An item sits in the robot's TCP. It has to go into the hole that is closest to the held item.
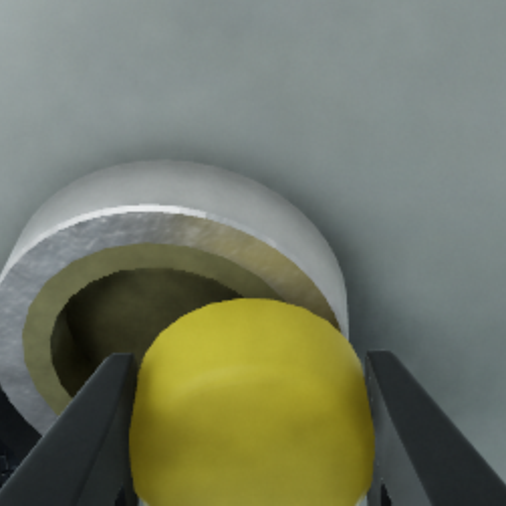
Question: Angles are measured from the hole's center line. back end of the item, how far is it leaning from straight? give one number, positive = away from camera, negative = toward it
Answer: -5.3°
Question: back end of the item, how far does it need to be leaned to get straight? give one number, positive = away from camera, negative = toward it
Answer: +5.3°
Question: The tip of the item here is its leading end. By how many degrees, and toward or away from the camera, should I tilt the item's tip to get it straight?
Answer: 5.3 degrees, toward the camera.
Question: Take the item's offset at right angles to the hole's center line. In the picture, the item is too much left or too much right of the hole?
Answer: Too much right
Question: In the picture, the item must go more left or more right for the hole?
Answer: More left
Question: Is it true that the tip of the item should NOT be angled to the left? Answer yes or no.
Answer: yes
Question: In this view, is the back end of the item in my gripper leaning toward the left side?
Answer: No
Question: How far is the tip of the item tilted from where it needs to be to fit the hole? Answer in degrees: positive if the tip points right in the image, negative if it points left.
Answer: -3.5°
